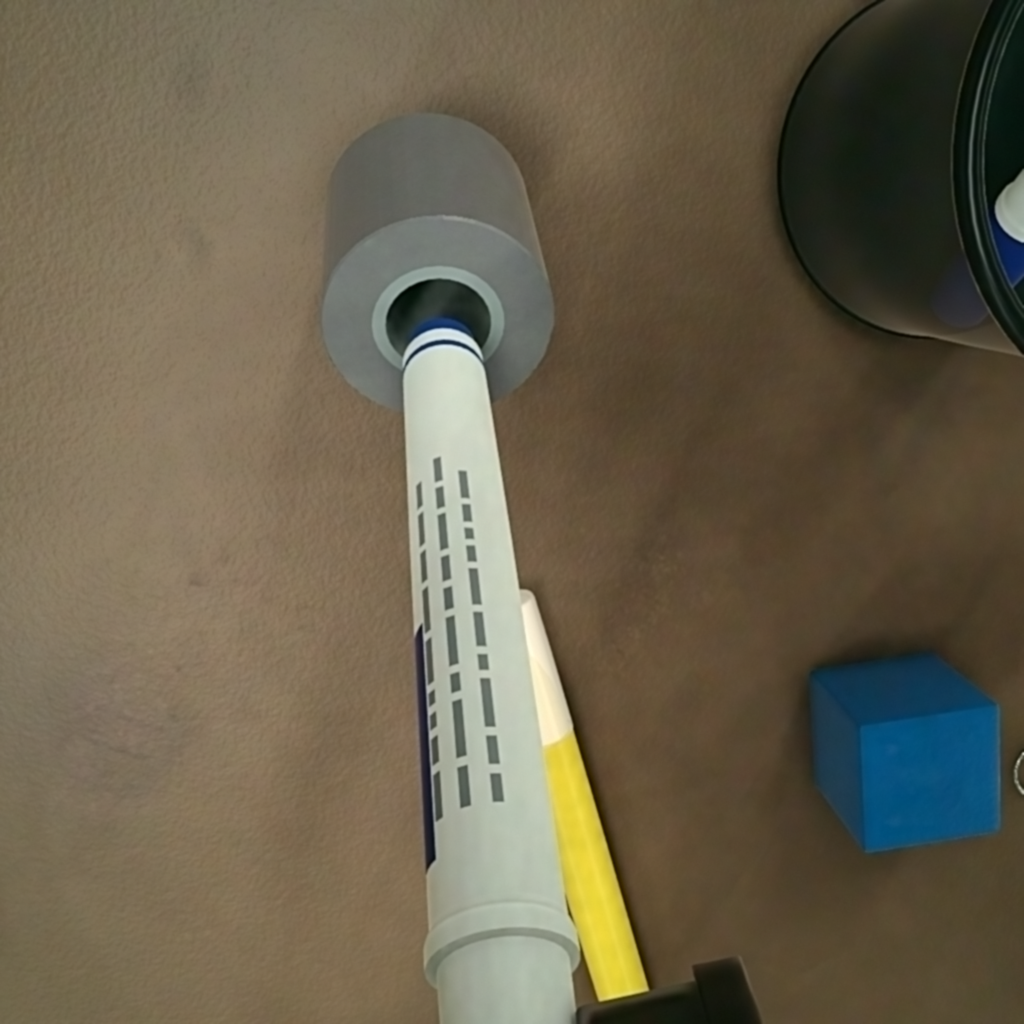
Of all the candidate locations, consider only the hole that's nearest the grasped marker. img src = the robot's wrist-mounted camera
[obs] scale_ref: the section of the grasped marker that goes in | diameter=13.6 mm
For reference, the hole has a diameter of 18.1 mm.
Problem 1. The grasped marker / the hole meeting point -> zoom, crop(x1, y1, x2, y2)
crop(230, 230, 550, 550)
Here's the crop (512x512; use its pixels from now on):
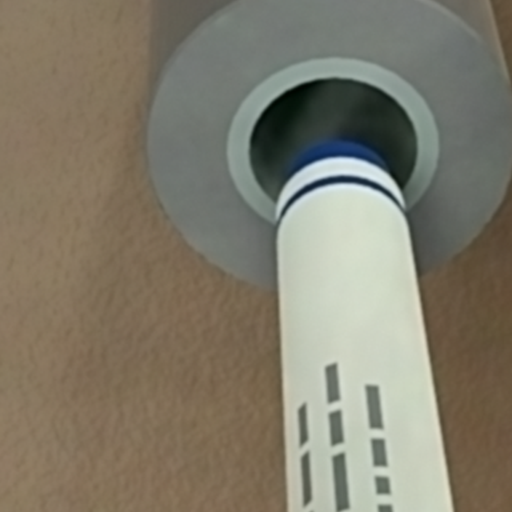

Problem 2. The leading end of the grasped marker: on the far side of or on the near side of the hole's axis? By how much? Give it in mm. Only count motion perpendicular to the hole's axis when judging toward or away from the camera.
Far side, 2.5 mm

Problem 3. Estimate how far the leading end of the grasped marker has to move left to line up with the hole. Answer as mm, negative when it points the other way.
0.1

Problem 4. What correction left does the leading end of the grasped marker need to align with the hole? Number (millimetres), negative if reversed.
0.1

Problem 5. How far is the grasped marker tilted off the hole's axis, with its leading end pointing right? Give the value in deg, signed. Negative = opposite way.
0

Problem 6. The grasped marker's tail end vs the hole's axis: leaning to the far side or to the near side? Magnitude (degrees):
Near side, 1°

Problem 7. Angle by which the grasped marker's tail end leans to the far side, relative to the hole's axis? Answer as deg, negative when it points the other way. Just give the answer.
-1

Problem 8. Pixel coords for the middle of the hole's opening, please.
(333, 152)

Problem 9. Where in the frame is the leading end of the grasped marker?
(337, 185)

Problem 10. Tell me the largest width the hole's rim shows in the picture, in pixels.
169 px

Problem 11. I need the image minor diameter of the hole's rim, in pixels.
143 px

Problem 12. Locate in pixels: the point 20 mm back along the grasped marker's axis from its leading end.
(349, 297)

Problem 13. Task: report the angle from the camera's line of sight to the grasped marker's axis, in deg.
33°

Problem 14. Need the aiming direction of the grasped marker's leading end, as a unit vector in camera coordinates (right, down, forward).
[-0.10, -0.67, 0.74]

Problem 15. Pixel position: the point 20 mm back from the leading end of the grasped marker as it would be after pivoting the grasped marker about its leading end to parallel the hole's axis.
(349, 300)

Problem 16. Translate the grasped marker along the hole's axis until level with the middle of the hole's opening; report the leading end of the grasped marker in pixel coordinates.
(336, 171)
